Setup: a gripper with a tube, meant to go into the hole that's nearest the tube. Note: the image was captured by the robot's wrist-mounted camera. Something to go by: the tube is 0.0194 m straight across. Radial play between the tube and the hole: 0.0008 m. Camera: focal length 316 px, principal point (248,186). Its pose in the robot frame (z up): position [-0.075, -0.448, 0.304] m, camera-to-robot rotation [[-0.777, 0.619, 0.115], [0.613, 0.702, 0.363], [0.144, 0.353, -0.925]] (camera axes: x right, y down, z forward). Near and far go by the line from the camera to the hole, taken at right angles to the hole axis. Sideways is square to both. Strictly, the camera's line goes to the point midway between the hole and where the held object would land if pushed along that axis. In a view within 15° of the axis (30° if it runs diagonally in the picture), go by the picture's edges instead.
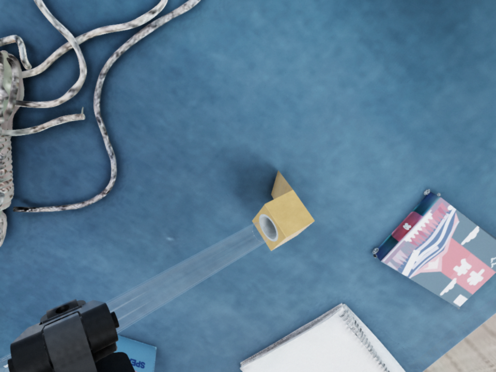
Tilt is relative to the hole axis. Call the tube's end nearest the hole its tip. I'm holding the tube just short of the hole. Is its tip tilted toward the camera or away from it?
Away from the camera.
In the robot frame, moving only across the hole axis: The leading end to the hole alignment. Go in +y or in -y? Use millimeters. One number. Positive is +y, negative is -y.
-4
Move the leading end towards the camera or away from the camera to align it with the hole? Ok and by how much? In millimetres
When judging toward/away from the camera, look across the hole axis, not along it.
Towards, 11 mm
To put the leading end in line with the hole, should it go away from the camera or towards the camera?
Towards
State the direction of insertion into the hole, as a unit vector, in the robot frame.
[-0.80, 0.41, -0.45]
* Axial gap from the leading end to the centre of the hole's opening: 3 mm
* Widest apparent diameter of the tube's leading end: 22 px
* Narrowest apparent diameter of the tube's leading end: 14 px
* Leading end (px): (260,232)
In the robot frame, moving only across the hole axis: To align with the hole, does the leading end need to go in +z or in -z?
+z
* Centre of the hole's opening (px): (268,227)
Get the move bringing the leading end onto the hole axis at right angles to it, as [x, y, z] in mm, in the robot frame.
[-6.5, -3.8, 8.1]
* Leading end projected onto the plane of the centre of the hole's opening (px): (263,230)
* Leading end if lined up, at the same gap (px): (265,229)
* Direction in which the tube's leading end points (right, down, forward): [0.69, -0.28, 0.66]
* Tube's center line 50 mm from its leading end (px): (217,257)
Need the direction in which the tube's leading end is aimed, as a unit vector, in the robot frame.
[-0.64, 0.47, -0.61]
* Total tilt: 13.8°
